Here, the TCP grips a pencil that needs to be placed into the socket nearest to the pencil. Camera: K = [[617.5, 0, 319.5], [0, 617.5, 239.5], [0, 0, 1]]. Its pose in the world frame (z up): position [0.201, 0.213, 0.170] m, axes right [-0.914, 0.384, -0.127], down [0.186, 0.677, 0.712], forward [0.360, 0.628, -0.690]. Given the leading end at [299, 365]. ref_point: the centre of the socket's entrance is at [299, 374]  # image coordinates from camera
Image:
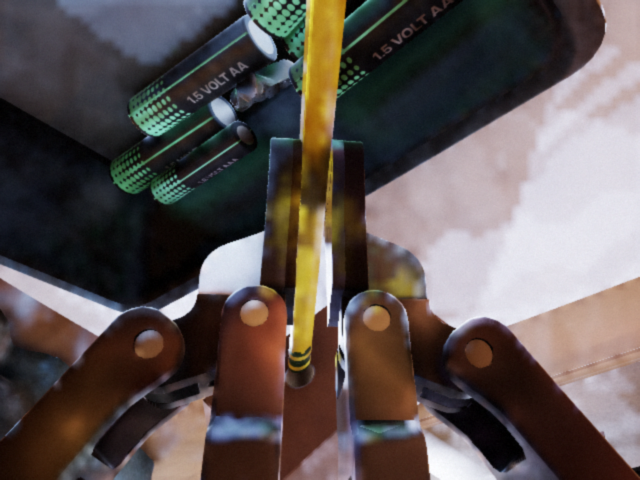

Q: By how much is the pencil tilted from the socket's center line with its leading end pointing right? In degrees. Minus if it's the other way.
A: 0
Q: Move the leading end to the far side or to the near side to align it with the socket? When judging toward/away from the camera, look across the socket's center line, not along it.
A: near side
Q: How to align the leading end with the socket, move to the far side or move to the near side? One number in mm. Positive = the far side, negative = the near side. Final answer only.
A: -1.9
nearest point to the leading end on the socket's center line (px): [300, 370]
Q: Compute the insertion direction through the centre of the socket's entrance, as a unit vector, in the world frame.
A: [0.44, 0.90, 0.00]
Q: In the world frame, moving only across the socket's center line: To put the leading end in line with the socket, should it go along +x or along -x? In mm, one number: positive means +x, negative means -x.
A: -0.4
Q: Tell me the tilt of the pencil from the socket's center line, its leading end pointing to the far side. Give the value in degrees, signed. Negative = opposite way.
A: 3
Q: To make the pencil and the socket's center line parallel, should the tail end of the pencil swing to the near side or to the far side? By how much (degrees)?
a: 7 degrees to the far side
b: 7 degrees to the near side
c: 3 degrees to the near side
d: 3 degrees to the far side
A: d
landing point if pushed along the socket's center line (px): [299, 370]
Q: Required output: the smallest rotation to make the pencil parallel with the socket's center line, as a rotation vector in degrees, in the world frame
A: [2, -1, 1]
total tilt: 3 degrees
